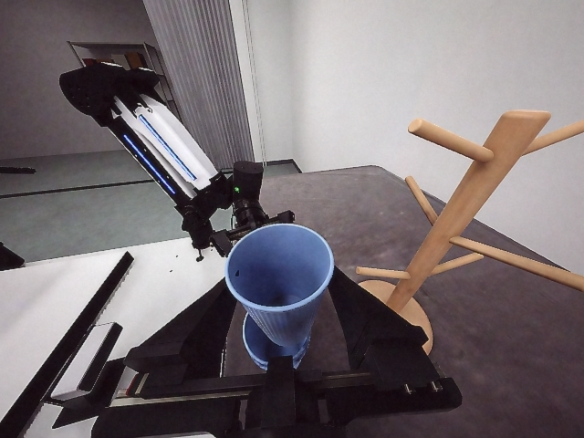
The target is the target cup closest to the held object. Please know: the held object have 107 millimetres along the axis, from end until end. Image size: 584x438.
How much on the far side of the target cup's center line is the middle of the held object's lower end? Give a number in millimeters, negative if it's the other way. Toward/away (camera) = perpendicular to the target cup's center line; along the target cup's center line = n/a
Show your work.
Bottom at (287, 318), target cup at (277, 322)
Gap along the axis ≈ 14.6 mm
Pushed straight in, it lands at (288, 323)
Its miss has a component of 3.7 px to the near side
Scale that way ≈ 0.89 px/mm
Offset = 3.7 / 0.89 = 4.2 mm
Answer: -4.2
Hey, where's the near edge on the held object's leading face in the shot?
(292, 346)
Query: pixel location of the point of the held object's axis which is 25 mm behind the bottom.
(286, 307)
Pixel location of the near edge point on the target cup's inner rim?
(282, 361)
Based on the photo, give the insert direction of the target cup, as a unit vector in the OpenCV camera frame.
[0.03, 0.80, 0.60]
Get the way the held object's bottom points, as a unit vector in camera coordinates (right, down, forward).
[0.05, 0.80, 0.60]
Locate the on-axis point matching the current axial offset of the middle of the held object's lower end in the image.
(276, 316)
